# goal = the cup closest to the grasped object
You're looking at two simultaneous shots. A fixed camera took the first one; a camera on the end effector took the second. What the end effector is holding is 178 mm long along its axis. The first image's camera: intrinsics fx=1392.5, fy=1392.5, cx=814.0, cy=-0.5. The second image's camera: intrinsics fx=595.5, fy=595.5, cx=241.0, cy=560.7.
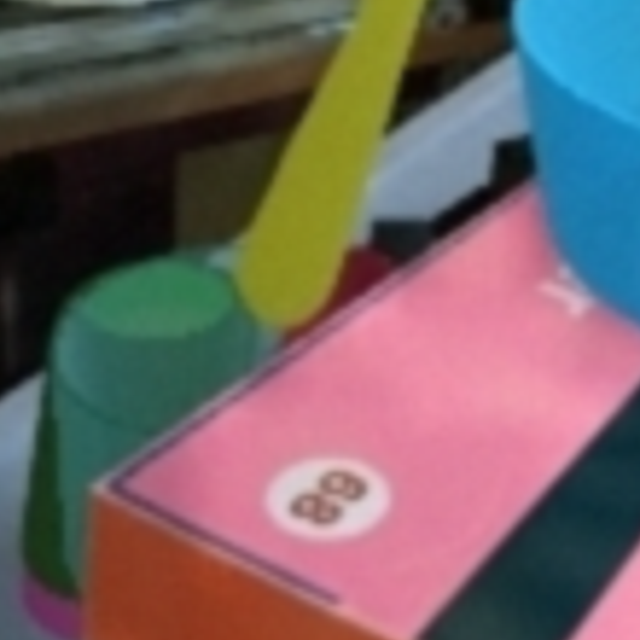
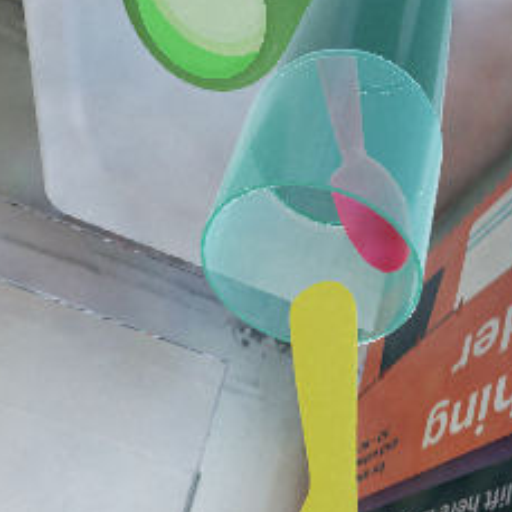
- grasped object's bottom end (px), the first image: [272, 326]
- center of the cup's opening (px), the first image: [241, 333]
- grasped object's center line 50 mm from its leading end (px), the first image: [335, 153]
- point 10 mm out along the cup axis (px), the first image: [242, 300]
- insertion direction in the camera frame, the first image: [-0.18, 0.93, 0.32]
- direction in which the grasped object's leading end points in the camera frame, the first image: [-0.37, 0.92, 0.14]
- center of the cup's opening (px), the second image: [307, 278]
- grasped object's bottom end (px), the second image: [325, 282]
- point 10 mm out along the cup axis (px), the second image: [302, 299]
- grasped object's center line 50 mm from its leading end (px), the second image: [328, 384]
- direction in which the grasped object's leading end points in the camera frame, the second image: [0.04, -0.91, 0.41]
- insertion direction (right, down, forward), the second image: [0.25, -0.94, 0.23]
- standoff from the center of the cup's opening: 2 mm
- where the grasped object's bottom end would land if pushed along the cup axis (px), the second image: [327, 278]
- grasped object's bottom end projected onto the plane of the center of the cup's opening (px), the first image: [272, 333]

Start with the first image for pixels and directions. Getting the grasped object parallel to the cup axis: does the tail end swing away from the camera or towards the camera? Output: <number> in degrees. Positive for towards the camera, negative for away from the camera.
6

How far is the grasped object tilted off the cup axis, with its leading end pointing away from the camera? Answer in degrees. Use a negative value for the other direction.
-6
